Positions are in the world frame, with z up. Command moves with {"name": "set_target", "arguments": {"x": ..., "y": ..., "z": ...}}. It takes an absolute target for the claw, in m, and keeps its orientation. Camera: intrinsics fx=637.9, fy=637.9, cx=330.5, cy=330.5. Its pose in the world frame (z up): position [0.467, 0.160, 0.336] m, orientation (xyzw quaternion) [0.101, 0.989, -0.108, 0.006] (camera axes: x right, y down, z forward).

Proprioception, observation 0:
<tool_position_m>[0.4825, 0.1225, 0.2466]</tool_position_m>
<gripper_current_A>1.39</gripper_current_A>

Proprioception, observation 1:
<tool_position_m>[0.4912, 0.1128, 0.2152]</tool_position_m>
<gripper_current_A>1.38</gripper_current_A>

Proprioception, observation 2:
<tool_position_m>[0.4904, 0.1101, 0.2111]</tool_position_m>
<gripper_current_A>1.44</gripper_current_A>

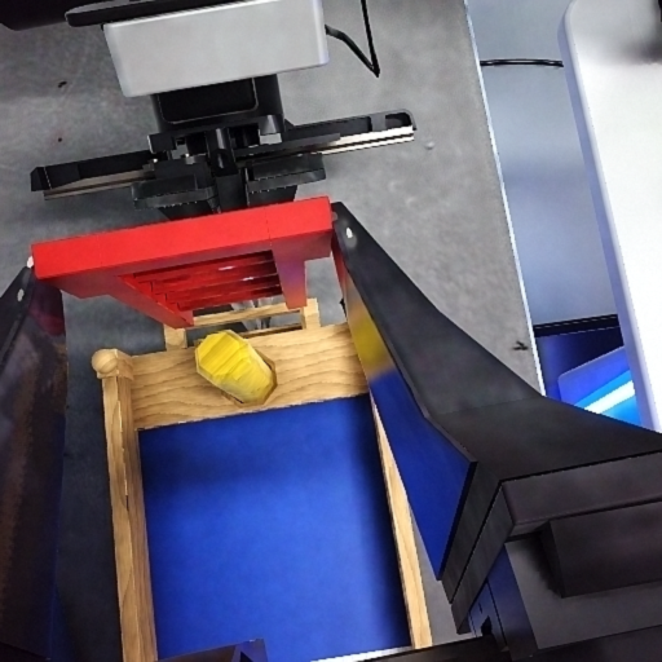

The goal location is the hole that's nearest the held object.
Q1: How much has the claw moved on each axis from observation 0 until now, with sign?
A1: [0.0079, -0.0124, -0.0355]
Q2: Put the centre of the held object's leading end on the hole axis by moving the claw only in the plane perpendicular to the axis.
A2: {"name": "set_target", "arguments": {"x": 0.4952, "y": 0.1082, "z": 0.2111}}
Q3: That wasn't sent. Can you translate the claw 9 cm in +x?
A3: {"name": "set_target", "arguments": {"x": 0.5804, "y": 0.1101, "z": 0.2111}}
